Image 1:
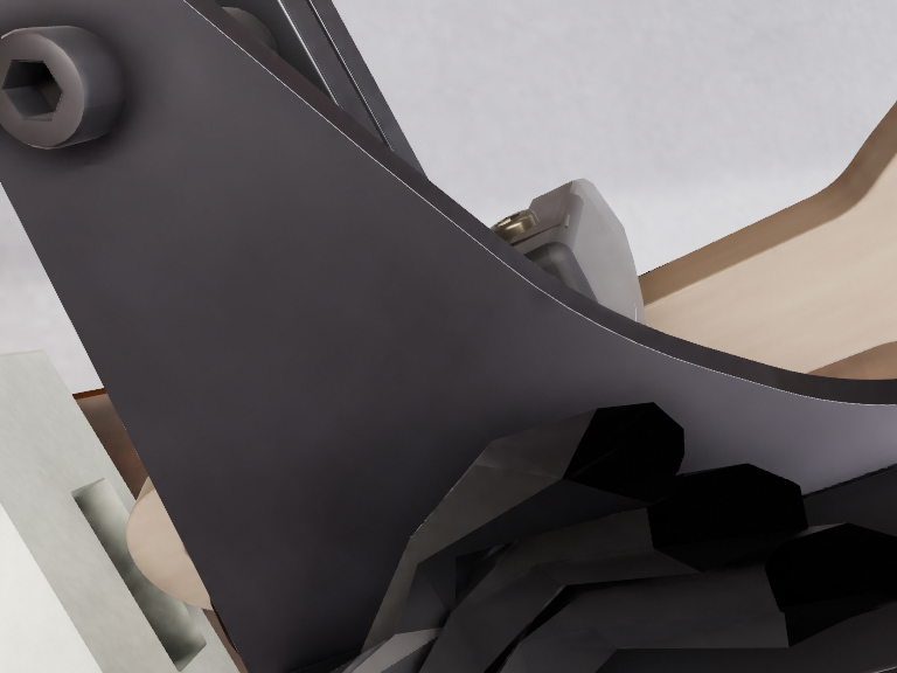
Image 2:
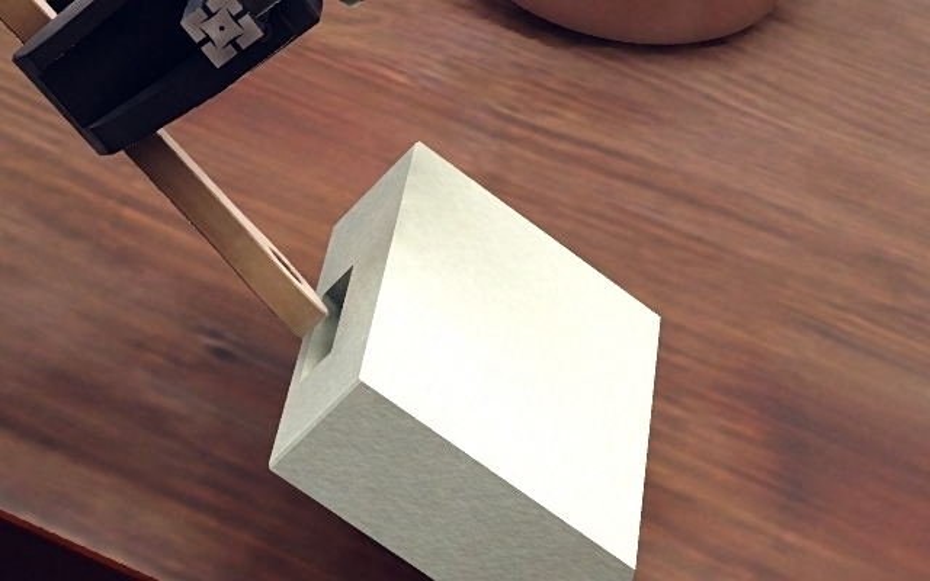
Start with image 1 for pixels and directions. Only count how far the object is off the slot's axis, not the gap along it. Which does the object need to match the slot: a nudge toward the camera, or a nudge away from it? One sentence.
It needs a nudge toward the camera.
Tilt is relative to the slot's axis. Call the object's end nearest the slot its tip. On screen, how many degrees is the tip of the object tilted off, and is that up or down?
7°, up
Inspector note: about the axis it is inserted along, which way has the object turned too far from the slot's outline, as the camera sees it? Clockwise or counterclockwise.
counterclockwise
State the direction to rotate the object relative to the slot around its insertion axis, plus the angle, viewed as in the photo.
clockwise, 27°
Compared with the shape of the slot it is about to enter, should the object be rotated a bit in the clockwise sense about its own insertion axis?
Yes
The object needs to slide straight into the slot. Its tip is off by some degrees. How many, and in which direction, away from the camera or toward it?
9 degrees, away from the camera.
